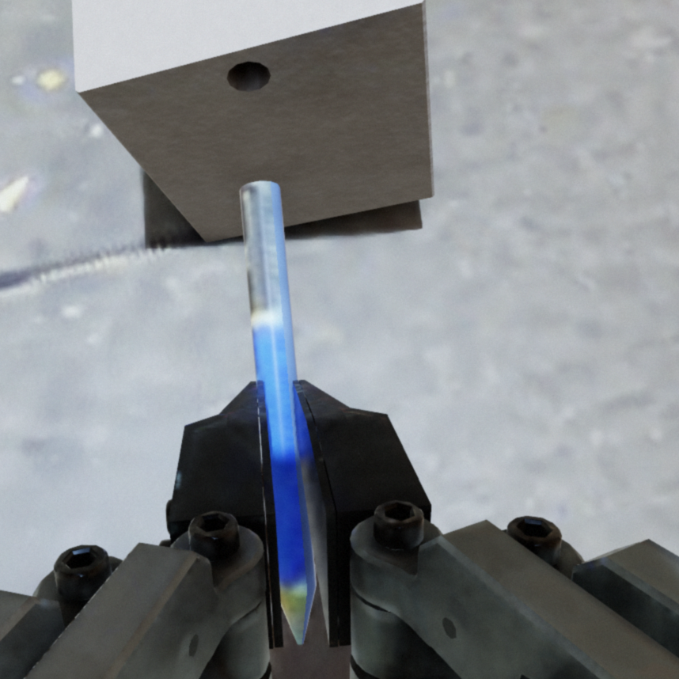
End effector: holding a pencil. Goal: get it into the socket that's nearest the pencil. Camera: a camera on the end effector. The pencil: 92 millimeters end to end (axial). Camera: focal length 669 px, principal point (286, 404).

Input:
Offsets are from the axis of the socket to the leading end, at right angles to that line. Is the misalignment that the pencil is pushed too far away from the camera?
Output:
Yes
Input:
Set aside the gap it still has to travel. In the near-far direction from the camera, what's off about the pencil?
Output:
It's too far from the camera.
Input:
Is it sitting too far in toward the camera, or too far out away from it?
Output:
Too far out away from it
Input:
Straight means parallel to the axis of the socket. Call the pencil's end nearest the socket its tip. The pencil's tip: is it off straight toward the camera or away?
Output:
Toward, by 8°.
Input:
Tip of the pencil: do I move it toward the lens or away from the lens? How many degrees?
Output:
Away from the lens, 8°
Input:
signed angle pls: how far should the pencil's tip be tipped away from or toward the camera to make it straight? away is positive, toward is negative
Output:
+8°
